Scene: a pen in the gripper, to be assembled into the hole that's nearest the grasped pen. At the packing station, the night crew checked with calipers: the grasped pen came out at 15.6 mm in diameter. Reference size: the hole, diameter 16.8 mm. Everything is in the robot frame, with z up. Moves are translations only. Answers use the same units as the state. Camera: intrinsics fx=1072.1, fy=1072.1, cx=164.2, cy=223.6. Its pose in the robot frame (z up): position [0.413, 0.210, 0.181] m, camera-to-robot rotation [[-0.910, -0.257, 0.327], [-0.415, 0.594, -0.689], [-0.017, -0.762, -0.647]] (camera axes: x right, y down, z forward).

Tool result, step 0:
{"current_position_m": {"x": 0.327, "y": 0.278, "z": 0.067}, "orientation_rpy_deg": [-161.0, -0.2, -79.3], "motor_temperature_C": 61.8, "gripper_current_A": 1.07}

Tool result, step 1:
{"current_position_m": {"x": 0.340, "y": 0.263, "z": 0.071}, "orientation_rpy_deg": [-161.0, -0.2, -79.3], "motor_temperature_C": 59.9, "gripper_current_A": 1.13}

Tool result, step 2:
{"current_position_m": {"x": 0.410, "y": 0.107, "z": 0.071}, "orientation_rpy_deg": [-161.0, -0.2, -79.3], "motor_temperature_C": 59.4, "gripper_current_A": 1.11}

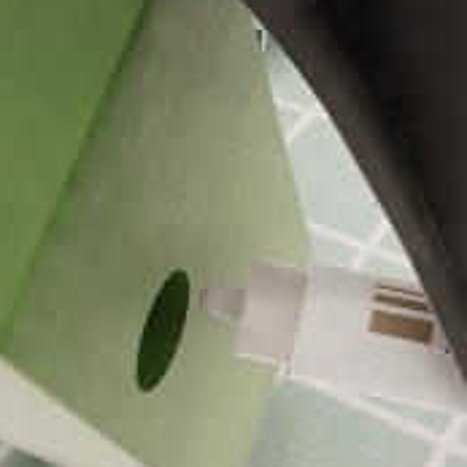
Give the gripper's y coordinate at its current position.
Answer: 0.107

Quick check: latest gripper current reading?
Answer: 1.11 A
